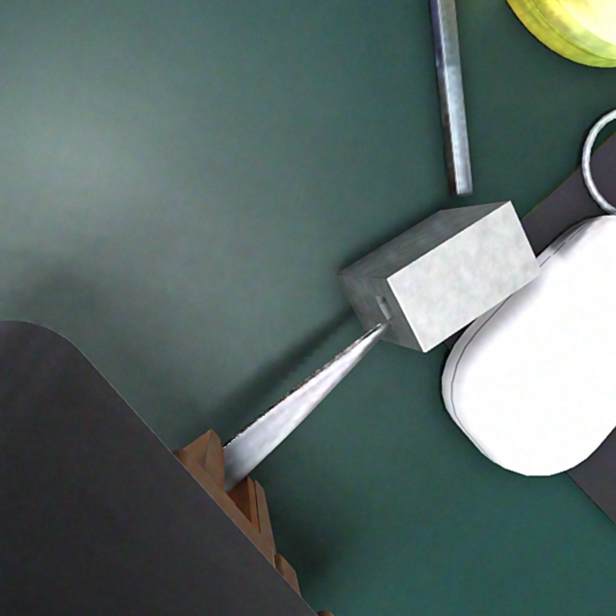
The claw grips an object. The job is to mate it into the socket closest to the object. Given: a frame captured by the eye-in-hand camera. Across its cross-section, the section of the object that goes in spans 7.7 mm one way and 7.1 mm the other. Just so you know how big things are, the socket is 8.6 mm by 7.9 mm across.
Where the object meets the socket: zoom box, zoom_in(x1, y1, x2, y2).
zoom_in(310, 270, 460, 420)
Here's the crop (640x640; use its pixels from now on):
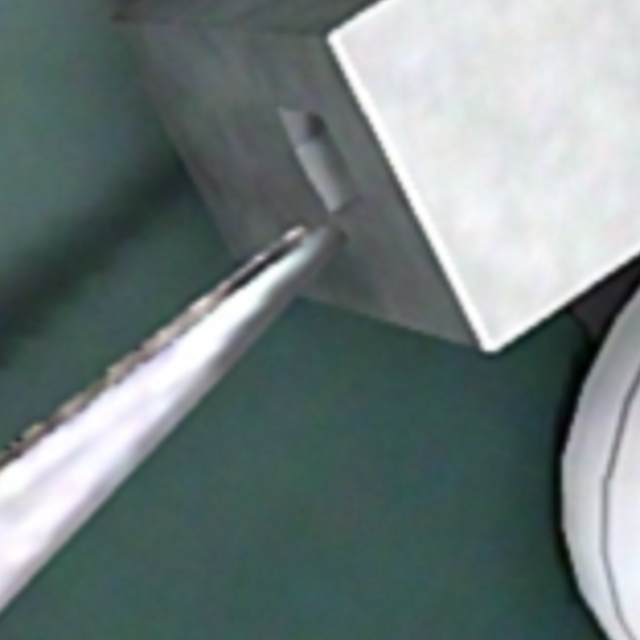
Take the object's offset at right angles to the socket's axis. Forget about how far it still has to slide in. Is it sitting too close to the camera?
No
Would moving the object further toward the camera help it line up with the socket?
Yes
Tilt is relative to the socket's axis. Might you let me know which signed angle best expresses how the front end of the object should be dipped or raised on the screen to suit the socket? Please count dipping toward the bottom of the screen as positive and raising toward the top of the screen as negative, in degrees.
+8°
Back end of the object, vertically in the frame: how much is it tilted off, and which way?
8°, down
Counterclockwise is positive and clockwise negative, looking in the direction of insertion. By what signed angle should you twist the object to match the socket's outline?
-10°
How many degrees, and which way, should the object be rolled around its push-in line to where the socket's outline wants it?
10° clockwise.
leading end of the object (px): x=323, y=232
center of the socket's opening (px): x=324, y=164
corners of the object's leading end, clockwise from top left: x=297, y=225, x=334, y=220, x=350, y=240, x=313, y=245
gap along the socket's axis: 1.9 mm
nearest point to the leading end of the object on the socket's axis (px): x=302, y=178
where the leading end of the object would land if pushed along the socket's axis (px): x=344, y=219
